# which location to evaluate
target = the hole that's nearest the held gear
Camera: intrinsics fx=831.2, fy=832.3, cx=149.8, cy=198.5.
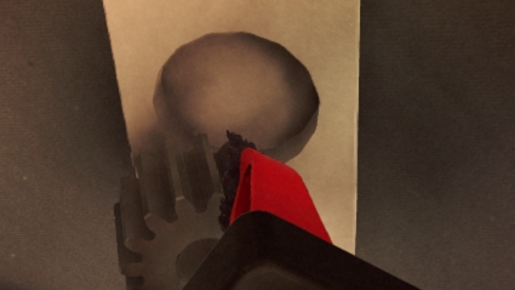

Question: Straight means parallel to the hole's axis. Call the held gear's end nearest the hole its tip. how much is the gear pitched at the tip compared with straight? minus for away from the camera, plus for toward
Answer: -5°
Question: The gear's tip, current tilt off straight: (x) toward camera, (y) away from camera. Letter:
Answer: y
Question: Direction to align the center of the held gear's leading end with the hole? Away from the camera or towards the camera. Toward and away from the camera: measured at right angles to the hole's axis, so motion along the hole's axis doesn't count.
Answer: towards
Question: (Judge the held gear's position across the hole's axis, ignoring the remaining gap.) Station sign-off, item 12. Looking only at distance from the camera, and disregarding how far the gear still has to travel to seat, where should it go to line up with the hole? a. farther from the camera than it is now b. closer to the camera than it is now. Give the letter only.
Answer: b
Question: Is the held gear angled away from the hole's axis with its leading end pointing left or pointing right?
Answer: left
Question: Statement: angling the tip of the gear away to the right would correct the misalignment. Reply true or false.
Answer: true
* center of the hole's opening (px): (234, 107)
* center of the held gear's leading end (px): (193, 200)
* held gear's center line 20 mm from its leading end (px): (204, 249)
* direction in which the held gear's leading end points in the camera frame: [-0.09, -0.59, 0.80]
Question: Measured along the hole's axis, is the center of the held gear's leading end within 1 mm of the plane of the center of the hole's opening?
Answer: no
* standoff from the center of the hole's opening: 17.8 mm
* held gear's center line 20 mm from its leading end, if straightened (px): (180, 251)
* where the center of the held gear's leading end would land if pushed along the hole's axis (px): (204, 161)
